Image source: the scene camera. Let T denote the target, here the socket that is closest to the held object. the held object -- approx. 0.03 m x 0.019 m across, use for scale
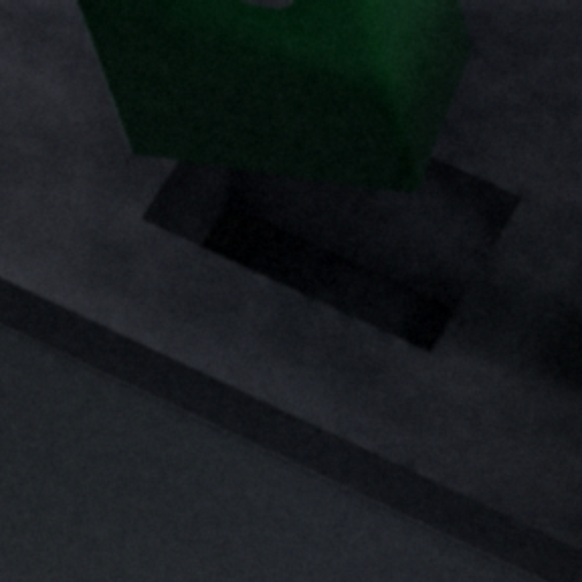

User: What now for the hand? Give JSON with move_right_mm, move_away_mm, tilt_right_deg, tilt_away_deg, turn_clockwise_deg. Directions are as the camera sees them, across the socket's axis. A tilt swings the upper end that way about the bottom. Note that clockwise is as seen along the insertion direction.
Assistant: {"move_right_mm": 4.2, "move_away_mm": -1.4, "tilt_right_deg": 15, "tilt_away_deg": -3, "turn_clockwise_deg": 9}
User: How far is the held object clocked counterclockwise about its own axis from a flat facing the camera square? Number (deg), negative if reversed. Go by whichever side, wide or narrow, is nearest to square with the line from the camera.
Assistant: -31
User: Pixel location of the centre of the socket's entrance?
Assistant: [332, 208]
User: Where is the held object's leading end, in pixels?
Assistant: [301, 104]
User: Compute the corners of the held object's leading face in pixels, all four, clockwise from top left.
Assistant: [190, 11], [477, 48], [418, 202], [125, 160]
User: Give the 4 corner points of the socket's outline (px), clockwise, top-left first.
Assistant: [238, 68], [524, 197], [431, 354], [138, 219]
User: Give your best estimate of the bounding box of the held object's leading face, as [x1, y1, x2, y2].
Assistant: [125, 11, 477, 202]
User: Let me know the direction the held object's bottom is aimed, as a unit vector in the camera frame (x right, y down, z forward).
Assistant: [0.21, 0.58, 0.79]
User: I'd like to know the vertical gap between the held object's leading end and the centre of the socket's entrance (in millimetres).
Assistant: 14.9
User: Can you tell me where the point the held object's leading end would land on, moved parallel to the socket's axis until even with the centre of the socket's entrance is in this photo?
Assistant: [292, 192]
